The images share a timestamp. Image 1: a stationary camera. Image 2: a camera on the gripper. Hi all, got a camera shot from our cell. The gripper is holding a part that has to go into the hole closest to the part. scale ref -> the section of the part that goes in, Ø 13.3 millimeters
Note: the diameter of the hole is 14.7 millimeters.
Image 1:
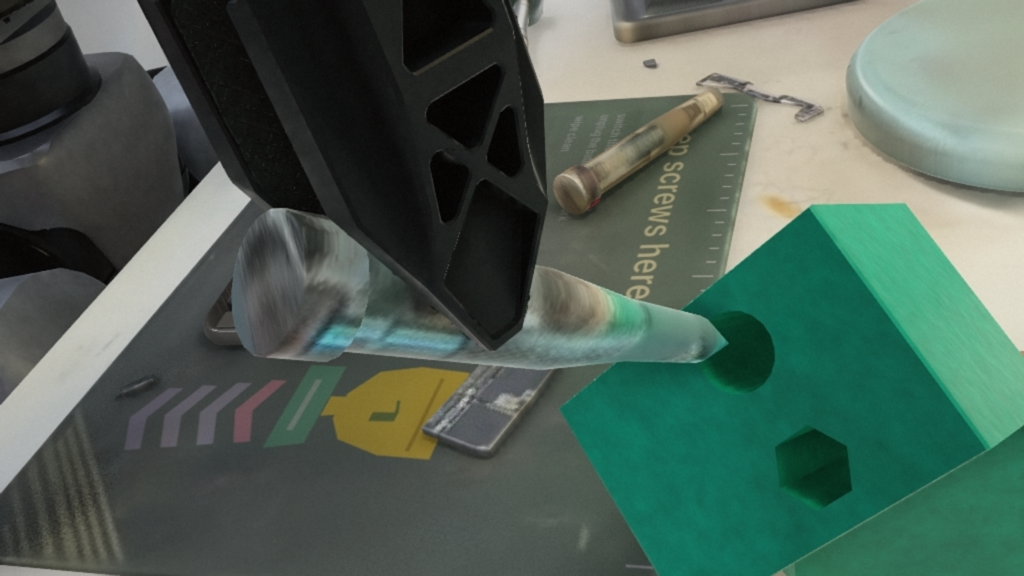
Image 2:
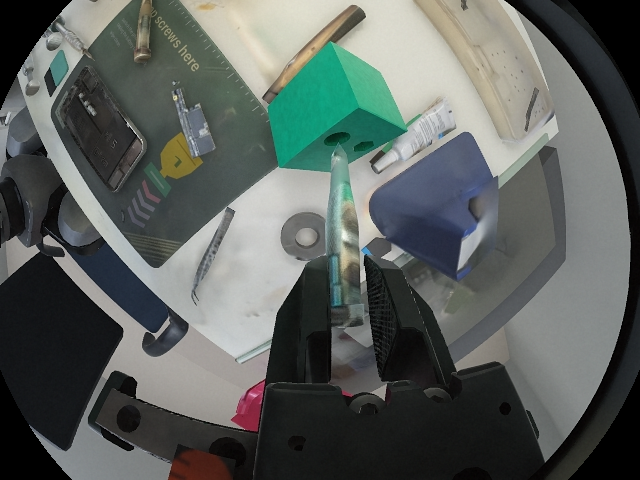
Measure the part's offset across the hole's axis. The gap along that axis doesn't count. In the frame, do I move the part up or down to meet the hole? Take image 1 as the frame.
down
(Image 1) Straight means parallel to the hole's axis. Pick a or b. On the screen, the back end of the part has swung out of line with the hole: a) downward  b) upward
b
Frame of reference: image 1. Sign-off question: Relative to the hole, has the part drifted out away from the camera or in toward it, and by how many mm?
In toward the camera, 0.7 mm
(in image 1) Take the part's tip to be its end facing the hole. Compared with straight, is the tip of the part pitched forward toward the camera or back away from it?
The tip is pitched forward toward the camera.
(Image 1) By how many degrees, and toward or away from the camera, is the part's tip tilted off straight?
8.2 degrees, toward the camera.
